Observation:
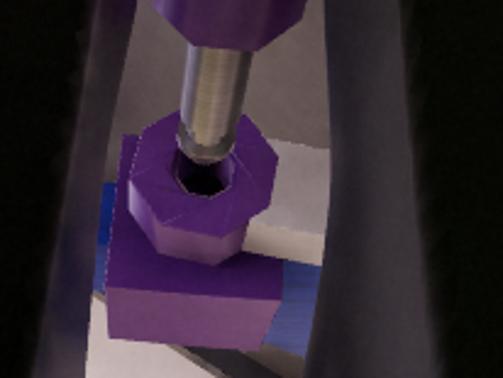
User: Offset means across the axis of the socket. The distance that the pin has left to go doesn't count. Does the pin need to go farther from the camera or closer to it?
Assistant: Farther from the camera, by 3.6 mm.
